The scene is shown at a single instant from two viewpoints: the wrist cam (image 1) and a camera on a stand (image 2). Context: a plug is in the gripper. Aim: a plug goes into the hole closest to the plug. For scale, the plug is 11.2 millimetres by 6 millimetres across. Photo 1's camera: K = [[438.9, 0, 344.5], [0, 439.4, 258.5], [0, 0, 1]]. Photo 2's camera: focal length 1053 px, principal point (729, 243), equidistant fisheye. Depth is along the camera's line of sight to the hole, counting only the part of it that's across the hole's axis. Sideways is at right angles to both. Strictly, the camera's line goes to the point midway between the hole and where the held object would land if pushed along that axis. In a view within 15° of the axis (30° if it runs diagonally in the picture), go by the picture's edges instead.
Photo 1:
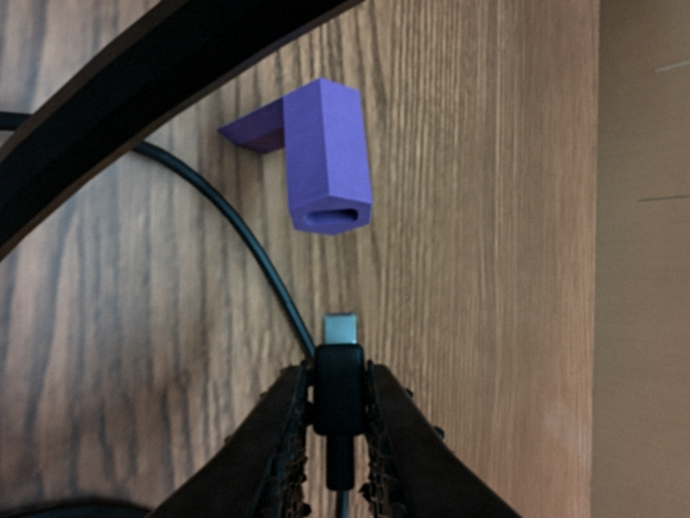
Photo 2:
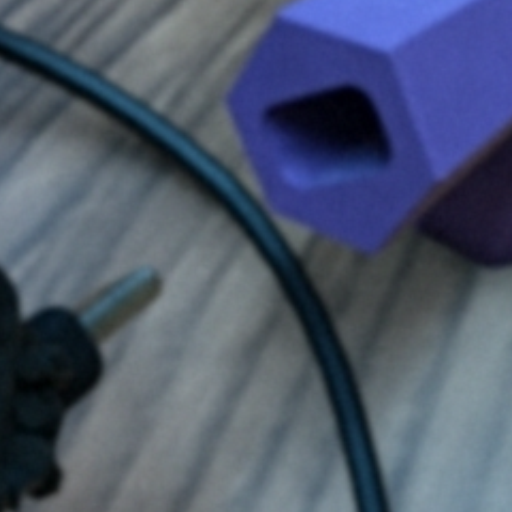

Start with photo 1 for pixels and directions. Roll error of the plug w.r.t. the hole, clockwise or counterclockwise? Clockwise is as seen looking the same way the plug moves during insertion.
Counterclockwise
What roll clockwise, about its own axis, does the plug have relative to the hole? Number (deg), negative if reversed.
-10.2
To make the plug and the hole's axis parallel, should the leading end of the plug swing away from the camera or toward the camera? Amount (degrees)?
Away, 1.0°
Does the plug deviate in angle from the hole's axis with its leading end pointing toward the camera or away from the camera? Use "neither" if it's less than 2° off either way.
neither
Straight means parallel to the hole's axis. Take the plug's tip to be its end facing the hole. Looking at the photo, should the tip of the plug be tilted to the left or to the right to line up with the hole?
To the left.
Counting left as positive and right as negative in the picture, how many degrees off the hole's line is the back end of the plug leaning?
4.3°
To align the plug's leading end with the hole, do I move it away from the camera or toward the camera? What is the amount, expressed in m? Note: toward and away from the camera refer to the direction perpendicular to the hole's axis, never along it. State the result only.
Toward, 0.001 m
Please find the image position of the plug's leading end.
(339, 312)
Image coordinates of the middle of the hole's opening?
(331, 217)
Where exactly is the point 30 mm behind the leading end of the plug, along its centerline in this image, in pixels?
(340, 457)
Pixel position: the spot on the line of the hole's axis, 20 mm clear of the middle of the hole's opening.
(337, 295)
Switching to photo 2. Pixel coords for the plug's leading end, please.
(137, 285)
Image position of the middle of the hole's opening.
(324, 138)
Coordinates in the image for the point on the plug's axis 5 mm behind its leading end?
(86, 325)
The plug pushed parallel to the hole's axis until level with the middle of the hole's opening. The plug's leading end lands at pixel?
(326, 143)
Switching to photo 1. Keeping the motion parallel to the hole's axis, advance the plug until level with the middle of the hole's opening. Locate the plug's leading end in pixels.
(331, 218)
